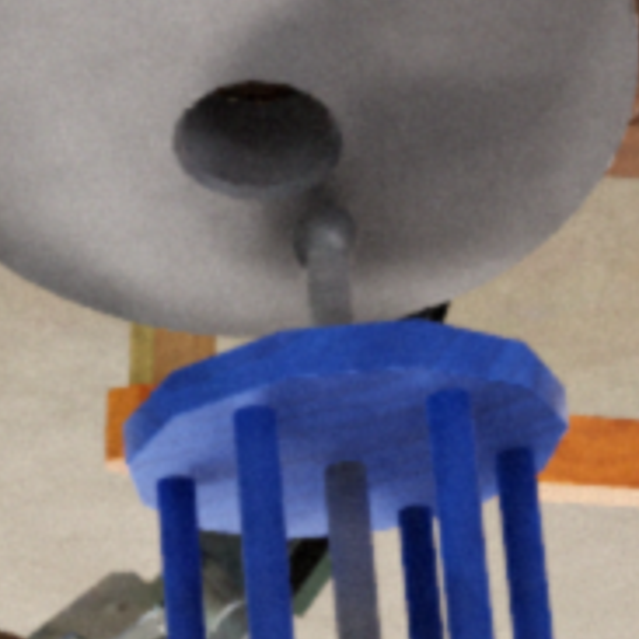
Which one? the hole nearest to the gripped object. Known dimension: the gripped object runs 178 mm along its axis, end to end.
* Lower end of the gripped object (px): [321, 207]
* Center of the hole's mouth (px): [257, 144]
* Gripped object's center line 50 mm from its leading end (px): [357, 621]
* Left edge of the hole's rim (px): [178, 145]
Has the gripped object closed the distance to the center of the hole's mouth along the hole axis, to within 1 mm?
Yes
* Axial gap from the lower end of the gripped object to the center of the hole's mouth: 0.7 mm
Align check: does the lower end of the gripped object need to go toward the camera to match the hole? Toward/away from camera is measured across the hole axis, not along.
Yes
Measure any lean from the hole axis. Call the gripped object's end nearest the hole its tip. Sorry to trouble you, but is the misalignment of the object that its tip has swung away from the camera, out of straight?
No
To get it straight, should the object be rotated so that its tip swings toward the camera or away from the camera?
Away from the camera
